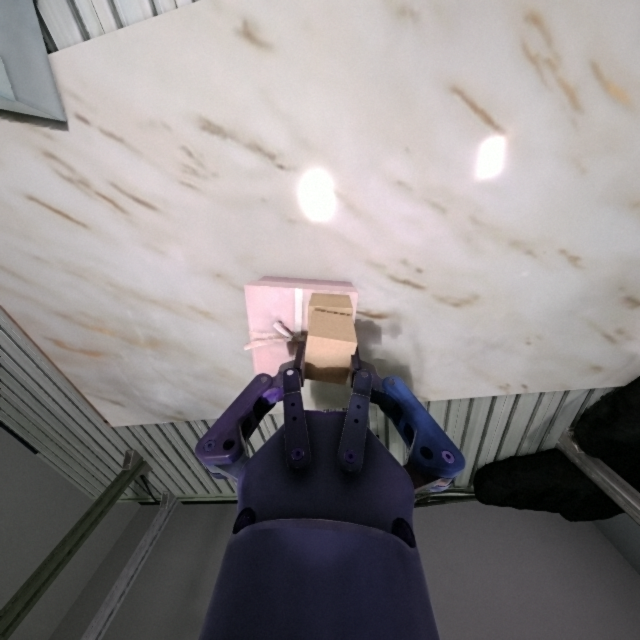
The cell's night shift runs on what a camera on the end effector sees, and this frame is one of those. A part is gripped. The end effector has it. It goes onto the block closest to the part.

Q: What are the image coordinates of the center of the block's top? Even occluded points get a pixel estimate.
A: (328, 329)
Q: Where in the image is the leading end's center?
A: (328, 332)
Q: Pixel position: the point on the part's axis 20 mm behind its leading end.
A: (328, 343)
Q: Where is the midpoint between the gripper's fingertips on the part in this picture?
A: (328, 347)
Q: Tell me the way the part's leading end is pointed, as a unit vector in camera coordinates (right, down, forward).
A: [0.06, -0.48, 0.88]
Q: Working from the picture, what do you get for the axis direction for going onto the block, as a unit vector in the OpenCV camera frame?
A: [0.05, -0.42, 0.90]
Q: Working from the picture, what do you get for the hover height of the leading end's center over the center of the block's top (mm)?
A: 7 mm
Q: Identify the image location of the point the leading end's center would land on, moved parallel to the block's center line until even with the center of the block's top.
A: (328, 329)
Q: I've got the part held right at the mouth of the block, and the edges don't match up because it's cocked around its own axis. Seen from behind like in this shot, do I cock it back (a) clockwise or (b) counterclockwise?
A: b
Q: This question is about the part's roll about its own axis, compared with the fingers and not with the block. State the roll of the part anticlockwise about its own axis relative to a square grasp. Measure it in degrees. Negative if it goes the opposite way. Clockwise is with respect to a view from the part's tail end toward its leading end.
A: -9.5
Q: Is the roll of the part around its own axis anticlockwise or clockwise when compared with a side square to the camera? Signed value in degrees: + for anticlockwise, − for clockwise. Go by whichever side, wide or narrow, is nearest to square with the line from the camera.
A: -7.9
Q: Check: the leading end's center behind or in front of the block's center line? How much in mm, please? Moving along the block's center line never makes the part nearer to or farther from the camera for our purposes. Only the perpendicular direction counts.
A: Behind, 1 mm
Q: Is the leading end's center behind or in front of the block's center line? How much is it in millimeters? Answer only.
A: Behind, 1 mm
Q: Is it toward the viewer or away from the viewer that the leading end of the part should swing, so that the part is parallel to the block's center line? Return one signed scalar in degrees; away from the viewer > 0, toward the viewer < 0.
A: 3.6
